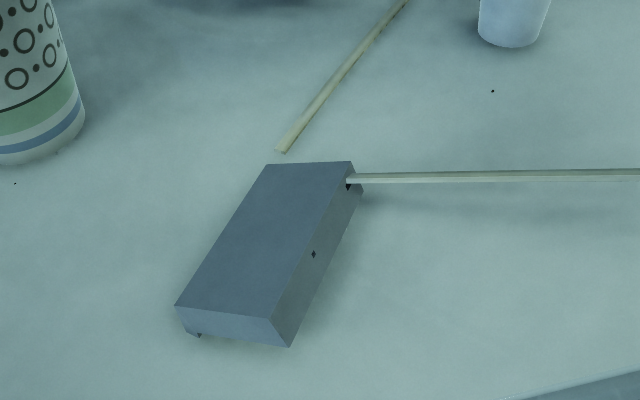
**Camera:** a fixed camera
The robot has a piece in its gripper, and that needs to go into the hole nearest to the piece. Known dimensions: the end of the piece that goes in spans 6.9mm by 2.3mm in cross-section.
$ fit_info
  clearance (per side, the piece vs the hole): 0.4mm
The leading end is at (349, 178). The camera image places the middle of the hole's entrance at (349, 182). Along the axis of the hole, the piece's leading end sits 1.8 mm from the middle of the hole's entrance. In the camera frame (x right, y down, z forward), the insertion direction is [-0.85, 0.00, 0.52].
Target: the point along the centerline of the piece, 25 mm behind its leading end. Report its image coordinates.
(405, 177)
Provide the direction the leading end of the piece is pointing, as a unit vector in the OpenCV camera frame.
[-0.85, -0.01, 0.53]
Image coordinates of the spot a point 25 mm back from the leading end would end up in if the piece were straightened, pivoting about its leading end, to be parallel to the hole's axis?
(405, 177)
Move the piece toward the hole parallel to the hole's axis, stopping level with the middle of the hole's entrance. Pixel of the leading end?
(345, 178)
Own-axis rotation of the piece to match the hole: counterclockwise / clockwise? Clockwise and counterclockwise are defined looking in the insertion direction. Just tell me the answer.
Counterclockwise
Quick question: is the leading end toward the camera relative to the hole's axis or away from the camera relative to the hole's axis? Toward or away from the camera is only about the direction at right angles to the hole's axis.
Toward
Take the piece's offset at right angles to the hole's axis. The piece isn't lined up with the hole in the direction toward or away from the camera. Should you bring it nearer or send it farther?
Farther
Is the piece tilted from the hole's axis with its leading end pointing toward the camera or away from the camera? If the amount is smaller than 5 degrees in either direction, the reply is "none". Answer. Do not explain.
none
